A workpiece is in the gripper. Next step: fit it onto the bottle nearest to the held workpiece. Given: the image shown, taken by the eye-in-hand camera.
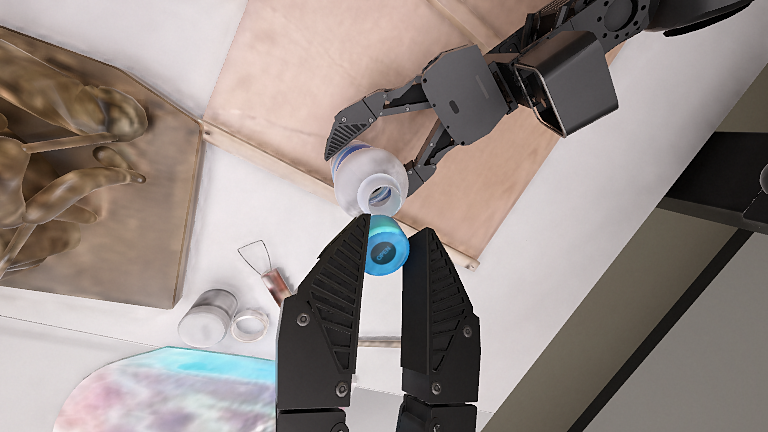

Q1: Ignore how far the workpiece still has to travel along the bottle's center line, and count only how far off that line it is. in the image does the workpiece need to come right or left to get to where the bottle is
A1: right
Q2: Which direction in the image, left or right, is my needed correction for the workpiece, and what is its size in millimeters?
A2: Right, 12 mm
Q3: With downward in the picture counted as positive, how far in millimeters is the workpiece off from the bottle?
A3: +13 mm
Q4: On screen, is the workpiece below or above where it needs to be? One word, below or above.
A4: below
